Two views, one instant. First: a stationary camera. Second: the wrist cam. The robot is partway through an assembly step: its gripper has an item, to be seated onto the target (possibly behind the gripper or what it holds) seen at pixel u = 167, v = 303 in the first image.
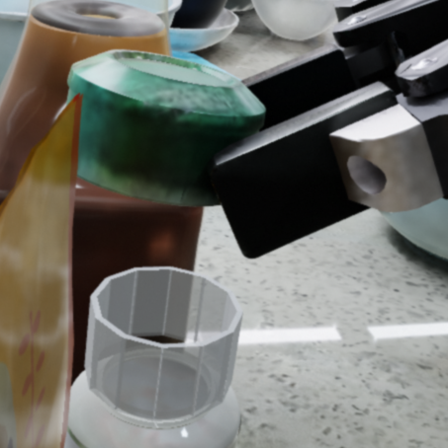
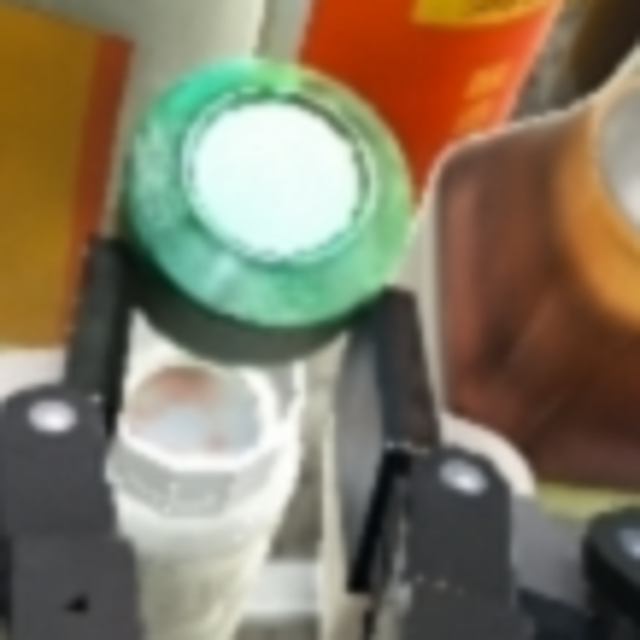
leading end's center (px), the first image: (151, 173)
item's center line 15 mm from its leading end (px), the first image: (165, 105)
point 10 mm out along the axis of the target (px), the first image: (172, 264)
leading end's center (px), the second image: (245, 241)
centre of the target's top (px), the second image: (203, 372)
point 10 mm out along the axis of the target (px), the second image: (210, 343)
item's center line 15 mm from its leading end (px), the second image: (267, 196)
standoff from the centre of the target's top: 30.1 mm
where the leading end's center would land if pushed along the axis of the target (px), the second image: (221, 337)
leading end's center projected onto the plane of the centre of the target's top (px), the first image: (137, 297)
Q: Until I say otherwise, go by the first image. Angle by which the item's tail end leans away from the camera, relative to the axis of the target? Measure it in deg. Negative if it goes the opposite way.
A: 6
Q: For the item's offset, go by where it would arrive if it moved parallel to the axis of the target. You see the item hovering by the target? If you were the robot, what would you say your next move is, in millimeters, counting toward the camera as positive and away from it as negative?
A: +1.4 mm
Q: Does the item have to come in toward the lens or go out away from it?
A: in
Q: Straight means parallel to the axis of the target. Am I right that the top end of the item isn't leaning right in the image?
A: No
